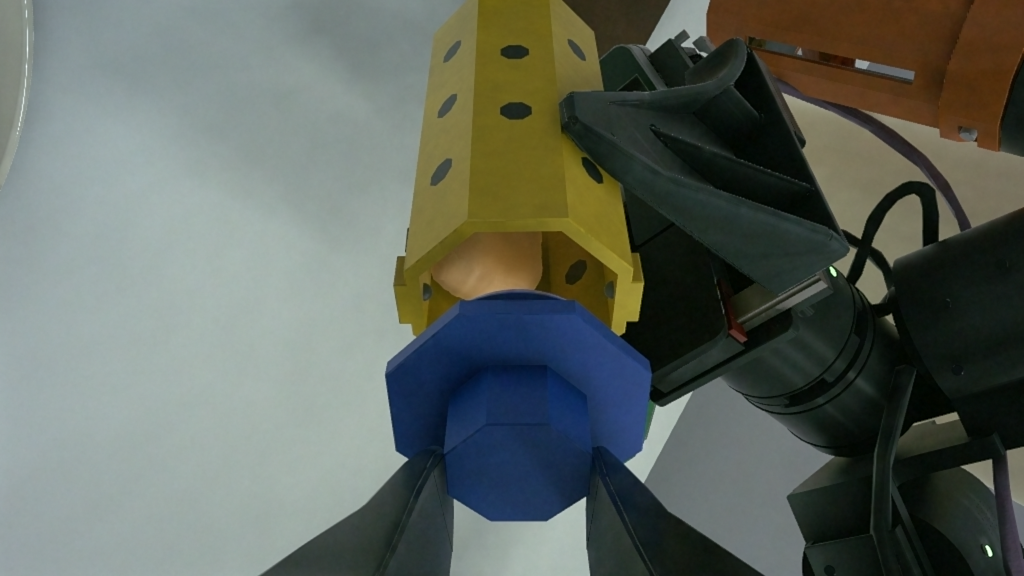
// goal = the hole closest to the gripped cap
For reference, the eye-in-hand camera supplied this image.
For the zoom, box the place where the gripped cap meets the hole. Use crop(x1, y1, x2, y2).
crop(280, 136, 720, 576)
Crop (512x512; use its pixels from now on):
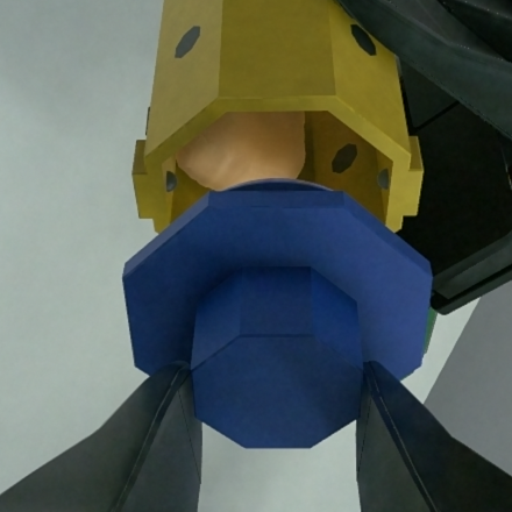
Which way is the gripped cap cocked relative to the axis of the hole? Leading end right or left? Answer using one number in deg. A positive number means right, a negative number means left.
1
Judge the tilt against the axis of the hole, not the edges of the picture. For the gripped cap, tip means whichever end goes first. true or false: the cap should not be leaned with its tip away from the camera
true
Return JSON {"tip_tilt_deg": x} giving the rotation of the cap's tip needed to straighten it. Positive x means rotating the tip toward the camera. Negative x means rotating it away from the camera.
{"tip_tilt_deg": 9}
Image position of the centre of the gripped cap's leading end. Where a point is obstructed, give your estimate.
(277, 260)
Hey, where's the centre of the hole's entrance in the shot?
(277, 195)
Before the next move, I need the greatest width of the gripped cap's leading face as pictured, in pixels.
215
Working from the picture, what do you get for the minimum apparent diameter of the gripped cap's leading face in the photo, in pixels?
163
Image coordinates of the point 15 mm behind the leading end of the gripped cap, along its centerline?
(277, 325)
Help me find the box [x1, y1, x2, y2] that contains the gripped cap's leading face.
[169, 173, 384, 336]
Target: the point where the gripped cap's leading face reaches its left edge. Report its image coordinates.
(169, 261)
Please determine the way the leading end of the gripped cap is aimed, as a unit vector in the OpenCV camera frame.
[0.01, -0.59, 0.81]
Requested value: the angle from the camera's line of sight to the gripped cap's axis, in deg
41
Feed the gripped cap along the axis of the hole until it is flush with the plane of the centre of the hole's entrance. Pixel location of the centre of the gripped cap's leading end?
(276, 194)
